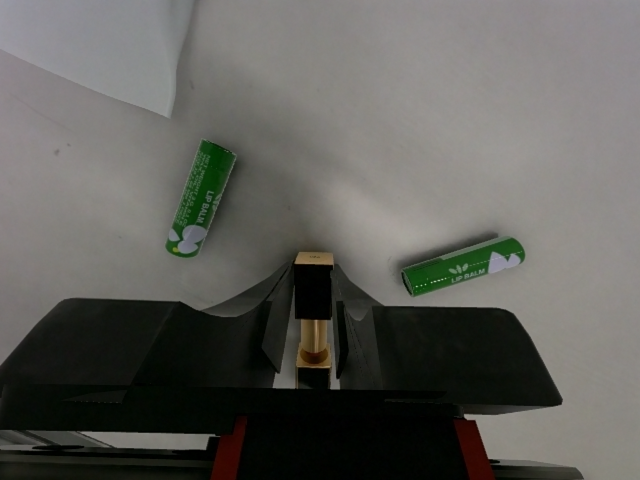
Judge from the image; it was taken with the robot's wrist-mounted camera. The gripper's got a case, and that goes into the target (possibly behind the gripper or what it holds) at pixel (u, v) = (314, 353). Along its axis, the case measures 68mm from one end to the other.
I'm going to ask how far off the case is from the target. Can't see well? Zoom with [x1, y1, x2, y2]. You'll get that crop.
[250, 260, 390, 400]
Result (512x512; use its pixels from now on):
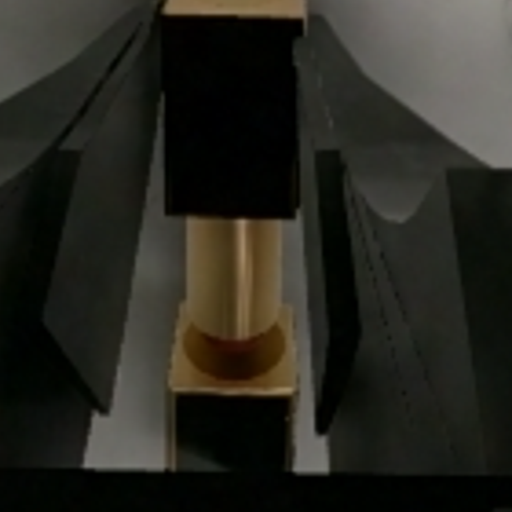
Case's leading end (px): (233, 330)
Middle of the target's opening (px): (234, 341)
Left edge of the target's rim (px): (182, 340)
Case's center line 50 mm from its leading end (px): (236, 88)
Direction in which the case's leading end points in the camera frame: [-0.02, 0.97, 0.25]
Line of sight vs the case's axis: 50°
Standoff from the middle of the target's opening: 1.1 mm
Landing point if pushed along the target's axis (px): (233, 335)
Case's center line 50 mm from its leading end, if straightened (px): (240, 86)

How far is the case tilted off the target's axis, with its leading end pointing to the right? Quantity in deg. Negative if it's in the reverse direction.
1

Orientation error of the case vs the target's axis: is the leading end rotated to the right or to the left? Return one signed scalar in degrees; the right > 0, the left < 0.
1
